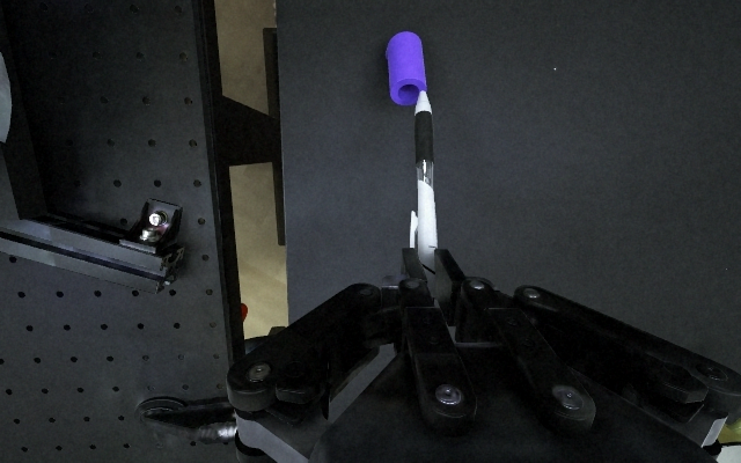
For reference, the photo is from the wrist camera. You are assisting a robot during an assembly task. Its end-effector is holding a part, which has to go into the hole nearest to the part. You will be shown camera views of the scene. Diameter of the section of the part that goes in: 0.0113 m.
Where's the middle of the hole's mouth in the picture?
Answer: (408, 92)

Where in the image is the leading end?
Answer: (422, 92)

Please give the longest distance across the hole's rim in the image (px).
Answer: 22

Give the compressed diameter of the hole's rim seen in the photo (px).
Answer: 16

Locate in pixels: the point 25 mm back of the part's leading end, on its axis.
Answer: (423, 124)

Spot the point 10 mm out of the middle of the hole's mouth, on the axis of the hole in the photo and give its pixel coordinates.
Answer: (409, 104)

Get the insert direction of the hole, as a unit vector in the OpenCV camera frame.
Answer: [-0.03, -0.93, 0.37]

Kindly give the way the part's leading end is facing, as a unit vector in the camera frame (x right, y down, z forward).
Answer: [0.03, -0.93, 0.35]

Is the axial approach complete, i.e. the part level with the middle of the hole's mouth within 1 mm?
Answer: No

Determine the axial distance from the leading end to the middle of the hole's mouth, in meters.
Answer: 0.0035

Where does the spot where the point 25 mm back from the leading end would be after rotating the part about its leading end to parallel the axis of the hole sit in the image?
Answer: (426, 124)

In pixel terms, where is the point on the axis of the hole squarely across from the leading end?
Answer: (408, 96)

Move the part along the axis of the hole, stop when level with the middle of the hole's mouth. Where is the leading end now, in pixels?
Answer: (422, 88)

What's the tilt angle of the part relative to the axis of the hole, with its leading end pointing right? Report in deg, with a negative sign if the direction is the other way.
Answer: 3

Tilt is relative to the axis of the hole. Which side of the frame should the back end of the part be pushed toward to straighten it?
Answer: Right
